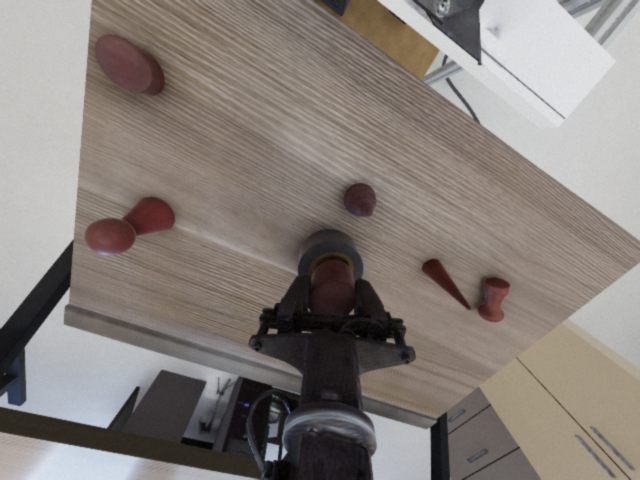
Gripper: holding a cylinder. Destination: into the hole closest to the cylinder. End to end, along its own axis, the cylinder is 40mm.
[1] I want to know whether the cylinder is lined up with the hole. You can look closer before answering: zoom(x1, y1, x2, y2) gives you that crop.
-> zoom(270, 230, 370, 330)
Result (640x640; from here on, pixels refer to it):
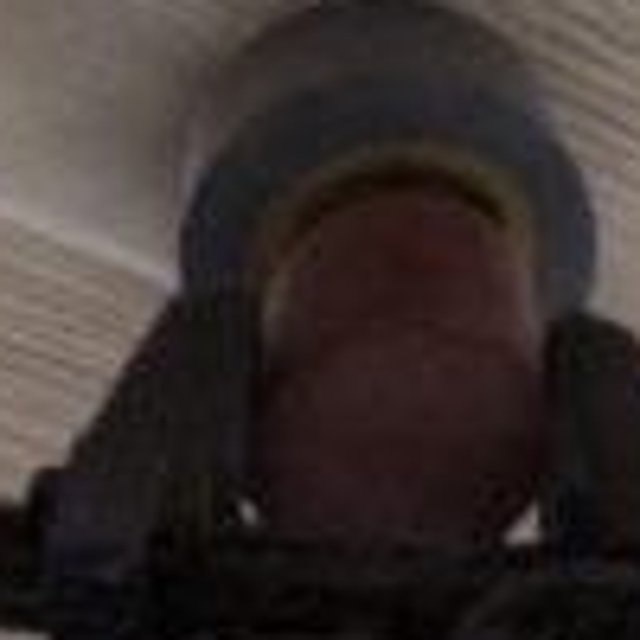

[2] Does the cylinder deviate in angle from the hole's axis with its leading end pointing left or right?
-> right

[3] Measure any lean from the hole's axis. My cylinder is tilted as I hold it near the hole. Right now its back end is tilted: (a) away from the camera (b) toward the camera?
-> b

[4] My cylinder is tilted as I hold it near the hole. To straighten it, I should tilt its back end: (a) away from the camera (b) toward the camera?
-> a

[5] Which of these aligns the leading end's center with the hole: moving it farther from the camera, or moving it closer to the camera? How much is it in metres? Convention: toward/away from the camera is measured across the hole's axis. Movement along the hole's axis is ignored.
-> farther, 0.0045 m

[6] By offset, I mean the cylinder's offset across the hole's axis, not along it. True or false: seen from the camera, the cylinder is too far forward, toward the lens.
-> True

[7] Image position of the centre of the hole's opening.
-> [388, 265]

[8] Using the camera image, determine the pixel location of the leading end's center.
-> [398, 306]

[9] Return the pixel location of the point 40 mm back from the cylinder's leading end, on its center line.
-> [398, 456]

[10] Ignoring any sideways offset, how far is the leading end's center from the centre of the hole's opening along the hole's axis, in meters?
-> 0.0182 m

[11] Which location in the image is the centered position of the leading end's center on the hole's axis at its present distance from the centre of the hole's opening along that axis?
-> [396, 330]

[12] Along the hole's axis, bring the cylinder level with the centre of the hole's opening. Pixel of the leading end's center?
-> [389, 242]
